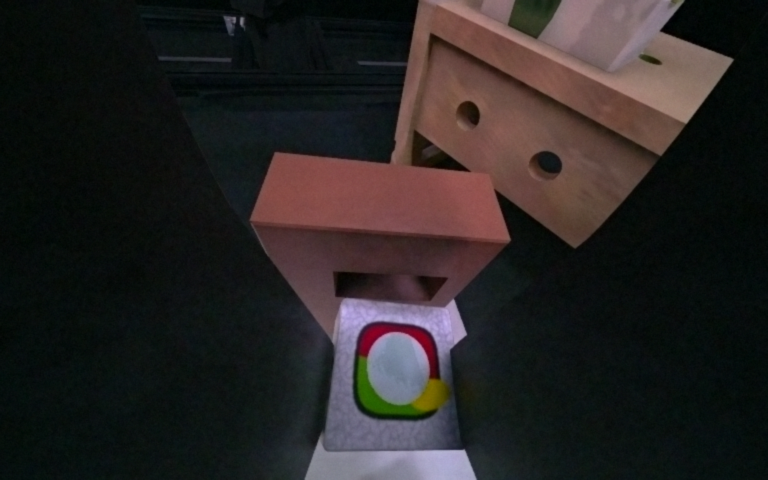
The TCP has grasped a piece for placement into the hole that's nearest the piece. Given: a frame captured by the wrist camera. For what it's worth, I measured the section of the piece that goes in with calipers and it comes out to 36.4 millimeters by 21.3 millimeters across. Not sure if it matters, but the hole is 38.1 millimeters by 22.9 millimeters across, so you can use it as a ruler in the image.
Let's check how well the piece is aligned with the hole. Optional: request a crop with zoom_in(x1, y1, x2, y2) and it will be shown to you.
zoom_in(250, 220, 510, 480)
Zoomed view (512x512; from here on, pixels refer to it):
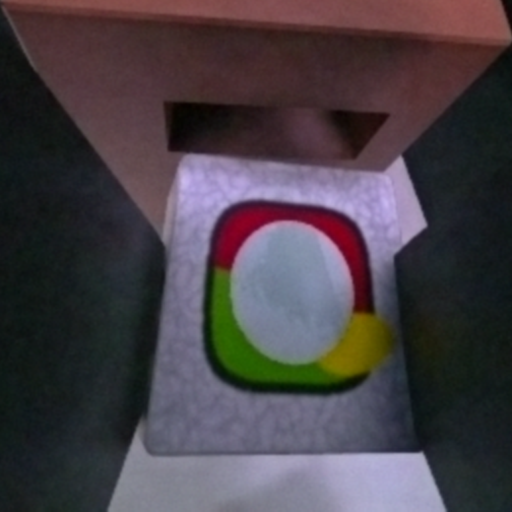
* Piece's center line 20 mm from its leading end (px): (275, 307)
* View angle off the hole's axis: 67°
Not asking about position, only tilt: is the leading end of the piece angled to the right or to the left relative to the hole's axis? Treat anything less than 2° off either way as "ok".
ok
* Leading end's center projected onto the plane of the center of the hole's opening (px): (274, 141)
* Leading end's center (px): (274, 182)
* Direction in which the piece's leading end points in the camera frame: [0.01, -0.83, 0.56]
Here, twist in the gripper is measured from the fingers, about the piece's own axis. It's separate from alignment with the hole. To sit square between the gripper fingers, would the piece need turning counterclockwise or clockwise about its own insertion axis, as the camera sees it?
Counterclockwise
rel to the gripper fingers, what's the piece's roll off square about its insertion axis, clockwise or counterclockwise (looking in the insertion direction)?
clockwise
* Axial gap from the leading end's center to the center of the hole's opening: 7.9 mm
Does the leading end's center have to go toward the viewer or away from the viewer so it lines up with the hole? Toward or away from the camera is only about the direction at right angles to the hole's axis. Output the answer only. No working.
Toward
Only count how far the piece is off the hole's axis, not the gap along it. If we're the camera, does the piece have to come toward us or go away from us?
toward us
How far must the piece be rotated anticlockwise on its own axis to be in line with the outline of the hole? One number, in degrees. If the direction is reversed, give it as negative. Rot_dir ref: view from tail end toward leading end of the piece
+7
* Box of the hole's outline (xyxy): [163, 100, 391, 160]
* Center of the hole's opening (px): (270, 134)
